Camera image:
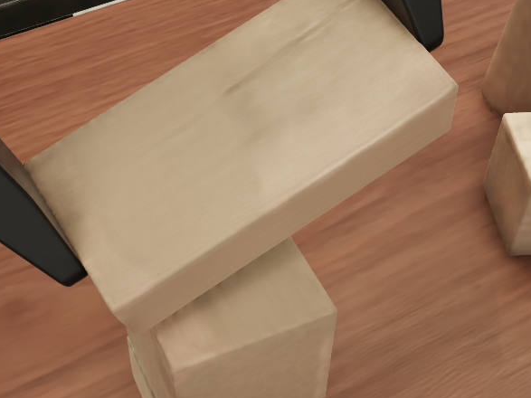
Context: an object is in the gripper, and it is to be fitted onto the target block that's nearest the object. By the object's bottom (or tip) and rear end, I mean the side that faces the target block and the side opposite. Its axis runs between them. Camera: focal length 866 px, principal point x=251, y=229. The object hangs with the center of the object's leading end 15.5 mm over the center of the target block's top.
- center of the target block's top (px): x=222, y=273
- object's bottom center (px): x=248, y=165
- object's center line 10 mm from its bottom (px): x=239, y=138
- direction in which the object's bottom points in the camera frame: [0.14, 0.35, 0.93]
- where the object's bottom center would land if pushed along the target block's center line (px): x=247, y=227
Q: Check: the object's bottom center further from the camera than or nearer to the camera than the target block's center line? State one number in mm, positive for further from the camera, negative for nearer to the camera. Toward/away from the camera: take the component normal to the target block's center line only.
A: +10.5
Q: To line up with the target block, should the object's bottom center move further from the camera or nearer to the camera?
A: nearer
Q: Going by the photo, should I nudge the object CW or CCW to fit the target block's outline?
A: Nudge it 6° CW.
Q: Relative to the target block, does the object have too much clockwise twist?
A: No.
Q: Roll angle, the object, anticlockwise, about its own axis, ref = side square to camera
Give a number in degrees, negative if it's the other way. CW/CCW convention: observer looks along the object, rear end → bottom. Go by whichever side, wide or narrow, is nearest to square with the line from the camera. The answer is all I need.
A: +16
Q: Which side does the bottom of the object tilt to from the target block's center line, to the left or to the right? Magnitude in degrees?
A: right, 9°
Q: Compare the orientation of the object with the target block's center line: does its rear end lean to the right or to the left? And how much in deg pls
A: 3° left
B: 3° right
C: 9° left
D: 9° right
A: C
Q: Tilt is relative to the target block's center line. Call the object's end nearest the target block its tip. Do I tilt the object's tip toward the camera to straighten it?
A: Yes.
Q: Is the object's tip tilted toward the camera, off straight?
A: No.
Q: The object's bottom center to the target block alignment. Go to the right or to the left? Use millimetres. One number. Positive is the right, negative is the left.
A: -4.3
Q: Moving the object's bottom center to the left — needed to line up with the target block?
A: yes
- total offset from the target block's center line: 11.4 mm
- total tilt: 22°
